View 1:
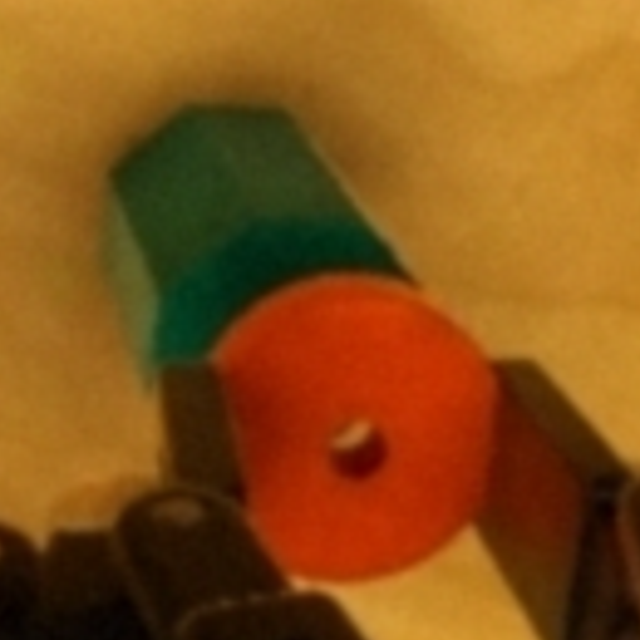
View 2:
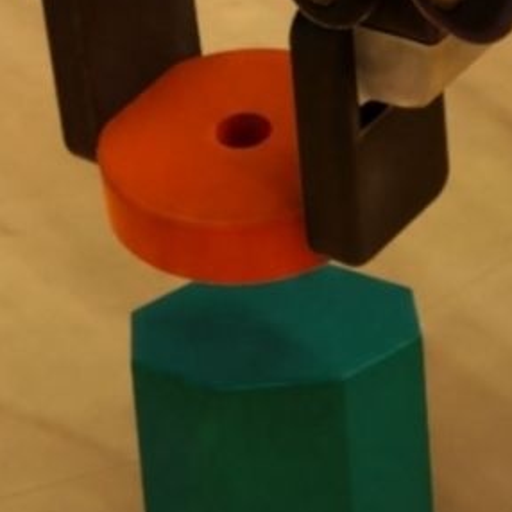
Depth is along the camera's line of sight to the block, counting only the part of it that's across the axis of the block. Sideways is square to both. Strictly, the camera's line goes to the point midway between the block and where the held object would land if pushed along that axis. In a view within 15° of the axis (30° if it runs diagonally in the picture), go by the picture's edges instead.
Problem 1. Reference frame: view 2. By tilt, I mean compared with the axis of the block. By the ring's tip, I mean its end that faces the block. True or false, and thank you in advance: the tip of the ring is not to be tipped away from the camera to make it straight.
True

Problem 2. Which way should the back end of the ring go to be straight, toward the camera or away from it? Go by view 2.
Away from the camera, by 16°.

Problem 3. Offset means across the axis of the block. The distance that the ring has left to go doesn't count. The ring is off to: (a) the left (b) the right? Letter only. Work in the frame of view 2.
a

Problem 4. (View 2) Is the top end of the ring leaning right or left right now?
Left

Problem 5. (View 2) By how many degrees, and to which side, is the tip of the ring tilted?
2° to the right
